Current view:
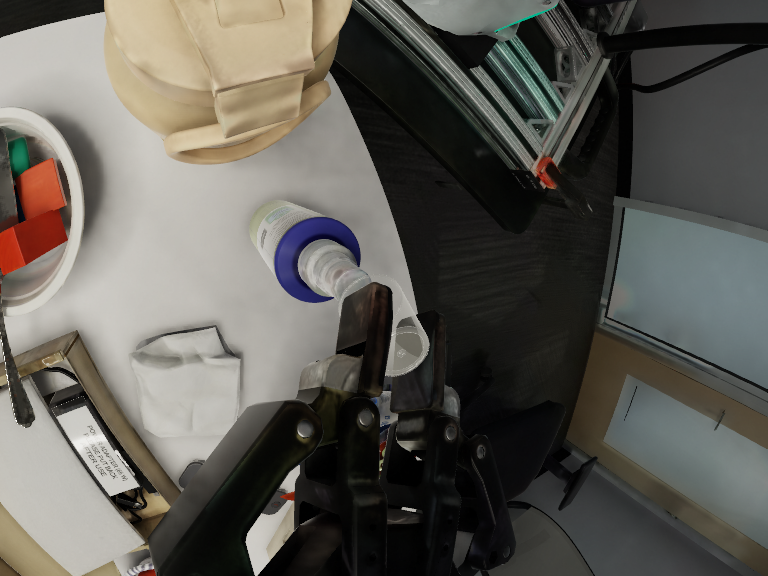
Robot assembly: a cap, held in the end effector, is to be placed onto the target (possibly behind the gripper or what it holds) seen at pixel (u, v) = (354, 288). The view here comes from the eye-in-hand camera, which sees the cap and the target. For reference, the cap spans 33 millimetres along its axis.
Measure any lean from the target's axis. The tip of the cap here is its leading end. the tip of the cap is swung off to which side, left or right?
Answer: right

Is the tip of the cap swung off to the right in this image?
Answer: Yes.

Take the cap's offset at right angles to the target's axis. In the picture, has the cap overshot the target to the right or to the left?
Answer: It has overshot to the right.

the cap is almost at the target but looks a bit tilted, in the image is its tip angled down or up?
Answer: its tip is angled up.

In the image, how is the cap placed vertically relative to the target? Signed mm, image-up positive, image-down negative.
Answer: -1.9 mm

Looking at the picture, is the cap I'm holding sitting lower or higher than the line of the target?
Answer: lower
